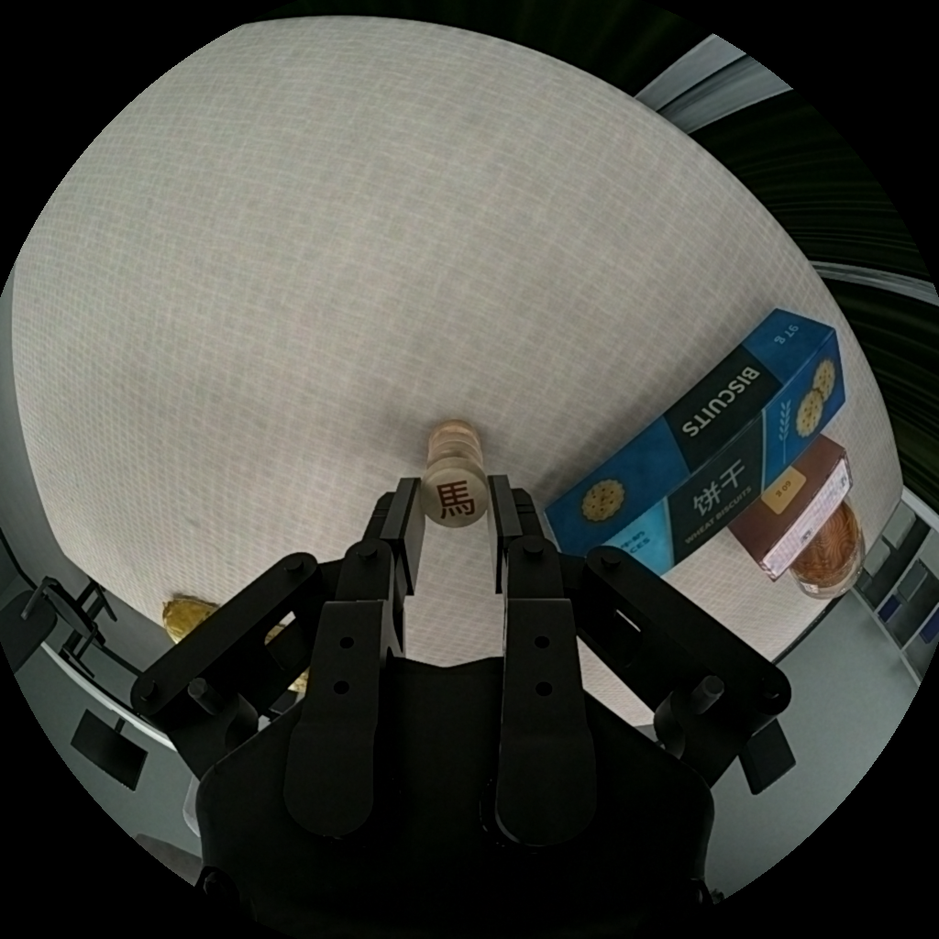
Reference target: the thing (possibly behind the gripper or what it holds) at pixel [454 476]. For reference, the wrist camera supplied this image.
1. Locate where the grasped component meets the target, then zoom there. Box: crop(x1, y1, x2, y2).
crop(350, 360, 520, 530)
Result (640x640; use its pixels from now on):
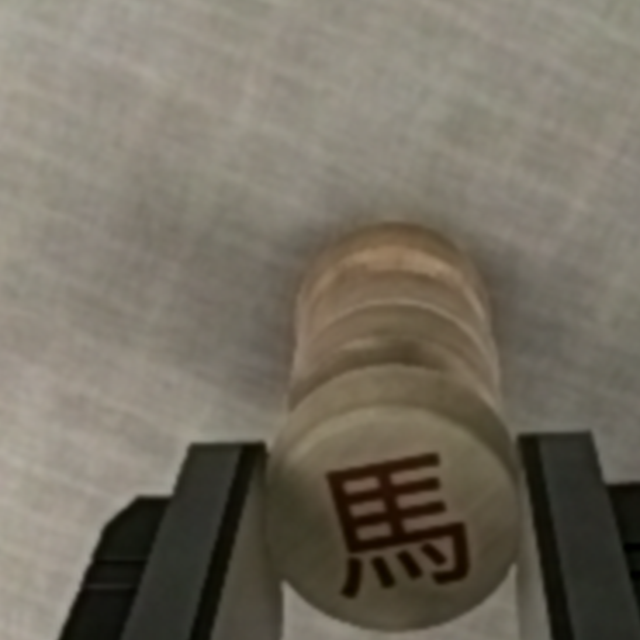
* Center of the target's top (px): (392, 436)
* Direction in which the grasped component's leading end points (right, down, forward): [-0.02, -0.44, 0.90]
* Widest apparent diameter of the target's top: 215 px
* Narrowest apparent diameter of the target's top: 186 px
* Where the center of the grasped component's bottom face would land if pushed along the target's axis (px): (397, 391)
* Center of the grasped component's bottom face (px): (395, 473)

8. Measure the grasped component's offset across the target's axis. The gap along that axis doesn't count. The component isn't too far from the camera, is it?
No, it isn't.

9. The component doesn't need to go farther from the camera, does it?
Yes, it does.
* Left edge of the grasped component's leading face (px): (271, 469)
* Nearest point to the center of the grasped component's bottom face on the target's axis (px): (389, 522)
